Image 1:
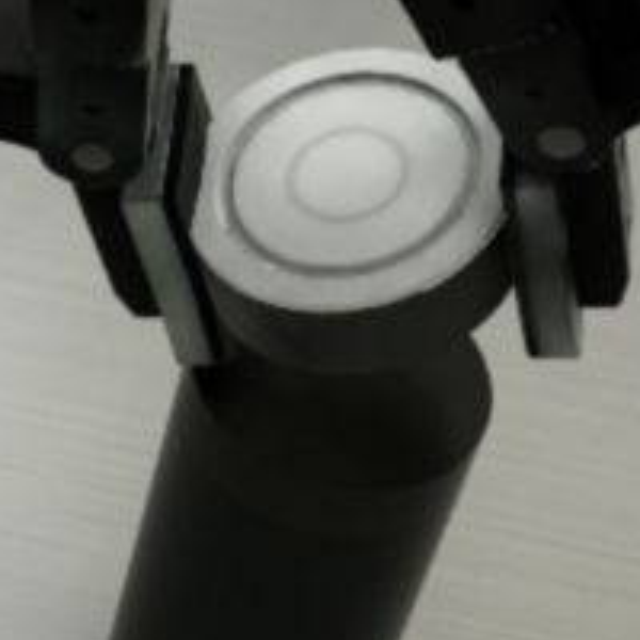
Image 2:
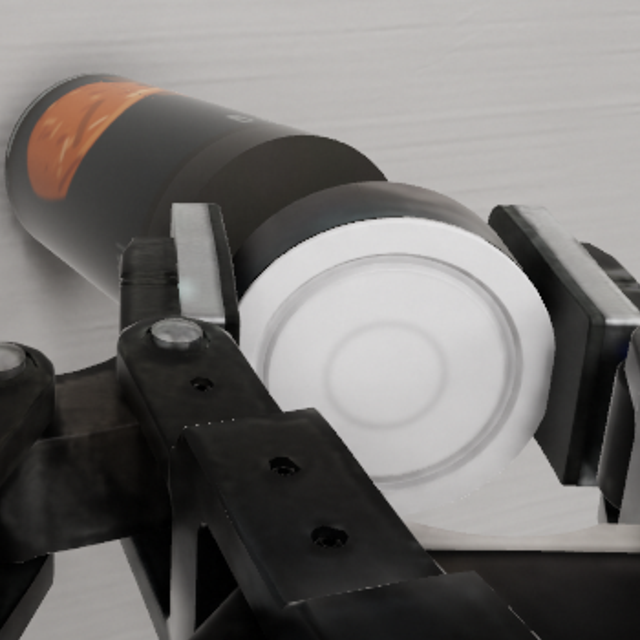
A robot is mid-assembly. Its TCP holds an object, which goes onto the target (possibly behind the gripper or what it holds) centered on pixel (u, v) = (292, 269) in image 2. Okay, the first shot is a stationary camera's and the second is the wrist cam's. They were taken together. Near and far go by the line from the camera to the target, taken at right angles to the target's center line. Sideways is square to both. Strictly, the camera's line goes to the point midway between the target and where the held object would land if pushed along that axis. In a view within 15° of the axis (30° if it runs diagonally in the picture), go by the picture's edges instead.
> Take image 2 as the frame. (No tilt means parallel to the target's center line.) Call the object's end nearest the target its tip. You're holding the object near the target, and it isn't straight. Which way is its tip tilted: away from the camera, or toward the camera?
away
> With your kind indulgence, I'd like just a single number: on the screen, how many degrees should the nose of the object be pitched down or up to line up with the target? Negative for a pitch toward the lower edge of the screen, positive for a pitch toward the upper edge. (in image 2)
-18.2°
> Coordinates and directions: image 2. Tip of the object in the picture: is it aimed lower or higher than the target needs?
higher
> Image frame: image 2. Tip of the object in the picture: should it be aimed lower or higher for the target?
lower
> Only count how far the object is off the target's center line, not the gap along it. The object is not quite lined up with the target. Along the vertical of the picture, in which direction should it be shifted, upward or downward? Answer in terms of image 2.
Upward
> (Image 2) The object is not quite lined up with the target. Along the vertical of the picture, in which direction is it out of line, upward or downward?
Downward
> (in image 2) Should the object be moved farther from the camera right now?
Yes
